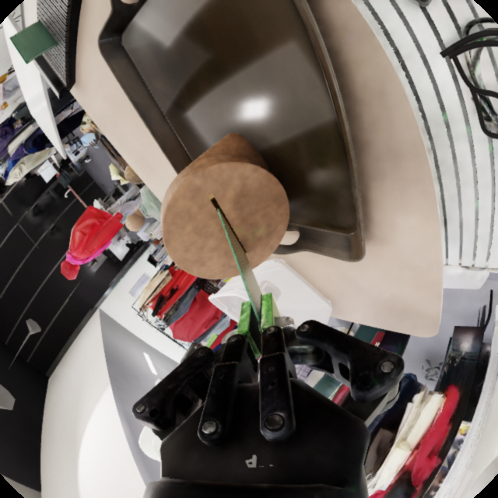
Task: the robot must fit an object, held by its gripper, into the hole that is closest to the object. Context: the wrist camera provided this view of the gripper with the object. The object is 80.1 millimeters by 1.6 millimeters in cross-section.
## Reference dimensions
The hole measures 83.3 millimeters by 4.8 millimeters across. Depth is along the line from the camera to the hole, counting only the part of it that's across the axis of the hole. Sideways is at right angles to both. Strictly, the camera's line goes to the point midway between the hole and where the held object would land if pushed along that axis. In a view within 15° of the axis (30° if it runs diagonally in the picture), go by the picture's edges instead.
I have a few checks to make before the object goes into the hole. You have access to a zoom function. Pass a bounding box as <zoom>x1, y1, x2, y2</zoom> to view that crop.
<zoom>150, 150, 340, 340</zoom>
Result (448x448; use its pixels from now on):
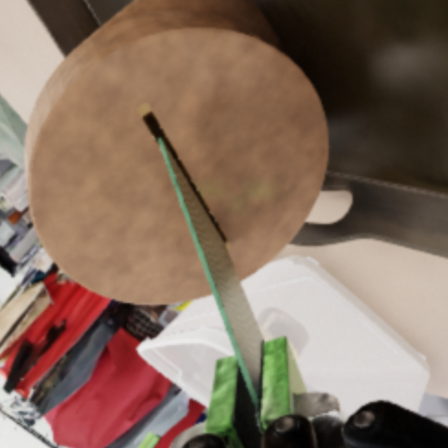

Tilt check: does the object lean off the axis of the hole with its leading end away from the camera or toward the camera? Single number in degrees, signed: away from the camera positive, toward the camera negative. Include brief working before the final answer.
If it were straight, the object would be seen about 36° from end-on
It's seen about 47° from end-on
Its back end leans 47 - 36 = 11° away from the camera, so its leading end points toward the camera
Answer: -11

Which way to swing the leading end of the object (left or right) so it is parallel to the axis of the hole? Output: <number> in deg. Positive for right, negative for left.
-7

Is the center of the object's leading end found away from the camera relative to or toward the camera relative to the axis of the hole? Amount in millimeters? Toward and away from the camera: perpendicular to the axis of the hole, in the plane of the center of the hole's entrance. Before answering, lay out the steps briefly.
Leading end at (195, 197), hole at (188, 184)
Gap along the axis ≈ 7.0 mm
Pushed straight in, it lands at (190, 189)
Its miss has a component of 5.3 px away from the camera
Scale that way ≈ 1.79 px/mm
Offset = 5.3 / 1.79 = 3.0 mm
Answer: away, 3.0 mm
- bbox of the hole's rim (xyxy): [141, 111, 227, 245]
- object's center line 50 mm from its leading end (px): (228, 284)
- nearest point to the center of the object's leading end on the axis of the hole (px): (193, 192)
